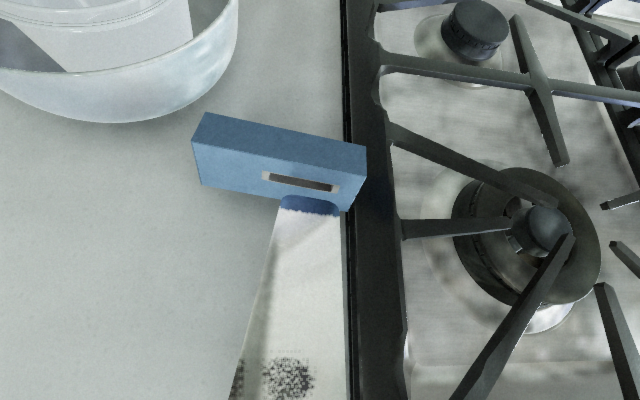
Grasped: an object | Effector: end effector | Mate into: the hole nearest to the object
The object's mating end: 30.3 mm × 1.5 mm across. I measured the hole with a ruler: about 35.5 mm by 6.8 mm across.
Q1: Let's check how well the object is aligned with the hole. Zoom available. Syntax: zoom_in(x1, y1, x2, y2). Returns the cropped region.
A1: zoom_in(140, 20, 520, 400)
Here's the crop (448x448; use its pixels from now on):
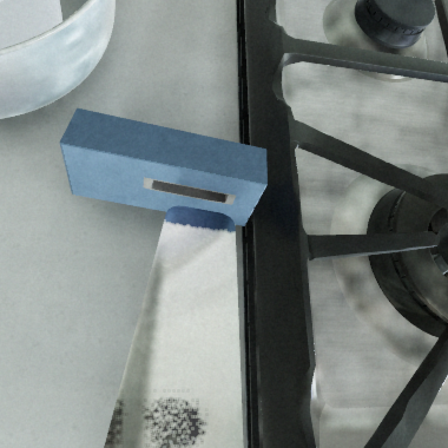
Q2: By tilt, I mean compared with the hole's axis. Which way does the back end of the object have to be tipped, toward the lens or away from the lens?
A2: Away from the lens
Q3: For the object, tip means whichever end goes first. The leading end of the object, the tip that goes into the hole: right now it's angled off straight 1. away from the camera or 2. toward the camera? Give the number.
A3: 1
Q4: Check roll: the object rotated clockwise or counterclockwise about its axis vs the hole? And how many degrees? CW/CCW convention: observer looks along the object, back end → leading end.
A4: counterclockwise, 1.4°
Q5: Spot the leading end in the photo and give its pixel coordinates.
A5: (201, 210)
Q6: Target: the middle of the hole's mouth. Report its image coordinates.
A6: (189, 191)
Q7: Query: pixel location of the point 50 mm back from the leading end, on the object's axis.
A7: (191, 304)
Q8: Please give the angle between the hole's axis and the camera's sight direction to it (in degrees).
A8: 51.6°
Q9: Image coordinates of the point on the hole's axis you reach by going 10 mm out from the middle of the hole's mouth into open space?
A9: (186, 209)
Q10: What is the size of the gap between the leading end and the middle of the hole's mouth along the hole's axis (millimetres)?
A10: 10 mm
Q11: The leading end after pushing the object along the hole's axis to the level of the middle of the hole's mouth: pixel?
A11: (203, 193)
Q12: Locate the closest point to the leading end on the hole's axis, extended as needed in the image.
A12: (187, 208)
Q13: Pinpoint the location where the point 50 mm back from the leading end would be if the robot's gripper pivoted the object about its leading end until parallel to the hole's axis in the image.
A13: (188, 323)
